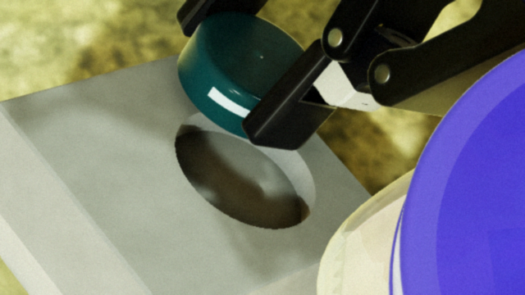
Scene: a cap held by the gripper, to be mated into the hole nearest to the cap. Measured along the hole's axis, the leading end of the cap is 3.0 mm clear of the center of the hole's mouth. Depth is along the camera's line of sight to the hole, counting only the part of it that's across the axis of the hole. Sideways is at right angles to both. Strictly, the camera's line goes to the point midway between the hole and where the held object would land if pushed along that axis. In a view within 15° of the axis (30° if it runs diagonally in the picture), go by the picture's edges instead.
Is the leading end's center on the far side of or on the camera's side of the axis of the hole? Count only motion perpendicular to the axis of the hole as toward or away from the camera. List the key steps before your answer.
Leading end at [238, 91], hole at [246, 168]
Gap along the axis ≈ 3.0 mm
Pushed straight in, it lands at [233, 98]
Its miss has a component of 51.6 px away from the camera
Scale that way ≈ 2.08 px/mm
Offset = 51.6 / 2.08 = 24.8 mm
So: Far side
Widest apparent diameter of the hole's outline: 157 px
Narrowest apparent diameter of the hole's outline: 96 px
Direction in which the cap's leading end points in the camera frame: [-0.47, 0.66, 0.59]
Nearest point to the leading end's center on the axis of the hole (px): [250, 161]
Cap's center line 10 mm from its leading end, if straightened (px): [253, 67]
